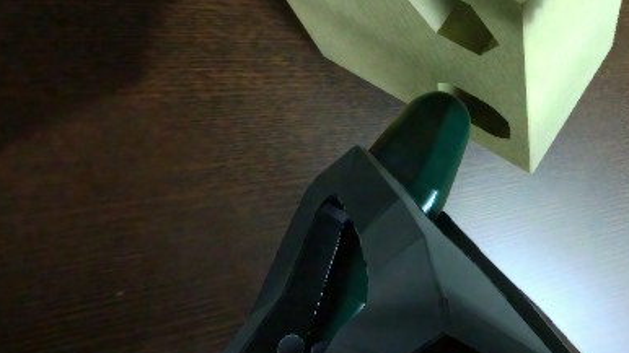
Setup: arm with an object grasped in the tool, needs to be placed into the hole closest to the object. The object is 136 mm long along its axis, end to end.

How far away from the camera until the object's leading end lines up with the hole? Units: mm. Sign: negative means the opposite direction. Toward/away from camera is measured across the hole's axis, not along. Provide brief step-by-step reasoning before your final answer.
Leading end at (452, 98), hole at (474, 111)
Gap along the axis ≈ 2.9 mm
Pushed straight in, it lands at (458, 88)
Its miss has a component of 10.2 px towards the camera
Scale that way ≈ 1.24 px/mm
Offset = 10.2 / 1.24 = 8.2 mm
Answer: +8.2

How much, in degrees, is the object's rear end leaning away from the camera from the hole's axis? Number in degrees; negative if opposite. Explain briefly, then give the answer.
If it were straight, the object would be seen about 74° from end-on
It's seen about 69° from end-on
Its rear end leans 74 - 69 = 5° towards the camera, so its leading end points away from the camera
Answer: -5

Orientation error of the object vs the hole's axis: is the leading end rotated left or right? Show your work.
Leading end at (452, 98)
50 mm back along its center line: (337, 301)
If it were straight, that would be at (318, 289)
The difference has a component of 22.5 px right
At about 4.94 px/mm, that's 22.5 / 4.94 = 4.6 mm
Its rear end leans asin(4.6 / 50) = 5° that way, so its leading end points left
Answer: Left
